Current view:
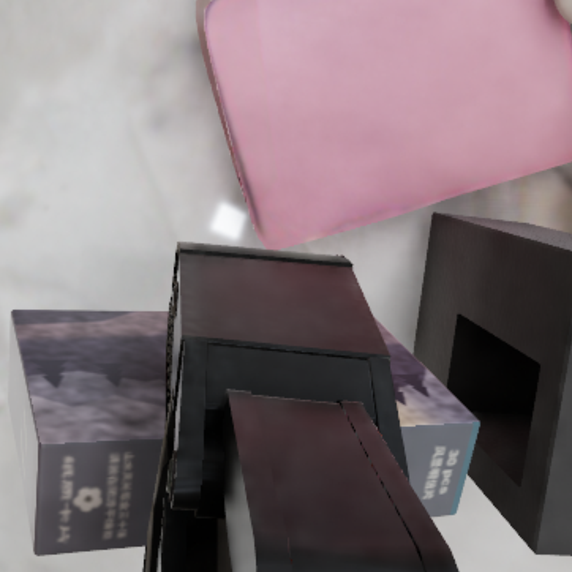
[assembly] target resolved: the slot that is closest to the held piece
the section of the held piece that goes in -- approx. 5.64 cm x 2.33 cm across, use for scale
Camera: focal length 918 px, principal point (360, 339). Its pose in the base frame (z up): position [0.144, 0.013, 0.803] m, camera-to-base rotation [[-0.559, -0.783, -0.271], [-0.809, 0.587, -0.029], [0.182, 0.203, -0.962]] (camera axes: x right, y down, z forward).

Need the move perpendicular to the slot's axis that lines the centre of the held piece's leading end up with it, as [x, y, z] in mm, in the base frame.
[3.5, -3.2, -1.3]

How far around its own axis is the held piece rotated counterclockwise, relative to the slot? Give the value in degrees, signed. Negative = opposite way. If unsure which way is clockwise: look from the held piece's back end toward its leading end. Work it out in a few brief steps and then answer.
Across its leading end, its midline runs from (401, 448) to (421, 360)
Matched to the slot, that would run from (406, 452) to (416, 357)
So it's rolled about 13° clockwise
Final answer: -13

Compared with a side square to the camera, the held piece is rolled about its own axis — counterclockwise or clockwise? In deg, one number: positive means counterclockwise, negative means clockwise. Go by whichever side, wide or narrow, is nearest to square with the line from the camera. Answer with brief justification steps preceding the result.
Across its leading end, its midline runs from (401, 448) to (421, 360)
Square to the camera, that would run from (413, 455) to (409, 355)
So it's rolled about 30° clockwise
Final answer: -30

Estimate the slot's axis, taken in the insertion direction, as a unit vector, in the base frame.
[-0.67, -0.75, 0.00]

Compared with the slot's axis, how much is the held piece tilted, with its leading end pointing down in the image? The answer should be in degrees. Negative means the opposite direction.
-5

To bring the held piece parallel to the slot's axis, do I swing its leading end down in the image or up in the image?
Down

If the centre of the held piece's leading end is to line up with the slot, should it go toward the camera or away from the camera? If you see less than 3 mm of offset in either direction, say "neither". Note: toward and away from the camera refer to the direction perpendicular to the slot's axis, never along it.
neither

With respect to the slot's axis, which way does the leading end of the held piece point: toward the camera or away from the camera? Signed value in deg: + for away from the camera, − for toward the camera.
14

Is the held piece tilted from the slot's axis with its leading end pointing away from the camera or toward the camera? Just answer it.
Away

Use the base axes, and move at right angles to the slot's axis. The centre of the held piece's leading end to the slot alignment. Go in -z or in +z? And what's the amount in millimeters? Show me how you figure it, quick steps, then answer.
Move down in the image ≈ -4.9 mm, along [-0.72, 0.65, 0.24]
Move away from the camera ≈ 0.1 mm, along [-0.18, 0.16, -0.97]
z: -4.9 × 0.24 + 0.1 × -0.97 = -1.3 mm
Final answer: 1.3 mm -z
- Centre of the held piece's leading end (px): (411, 405)
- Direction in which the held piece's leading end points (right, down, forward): [0.90, 0.00, 0.43]
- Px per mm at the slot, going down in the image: 4.2
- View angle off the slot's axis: 70°
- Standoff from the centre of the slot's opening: 17.9 mm
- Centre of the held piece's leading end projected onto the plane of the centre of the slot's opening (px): (484, 410)
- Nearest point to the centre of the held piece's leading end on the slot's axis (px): (412, 384)
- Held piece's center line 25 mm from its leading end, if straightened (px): (305, 397)
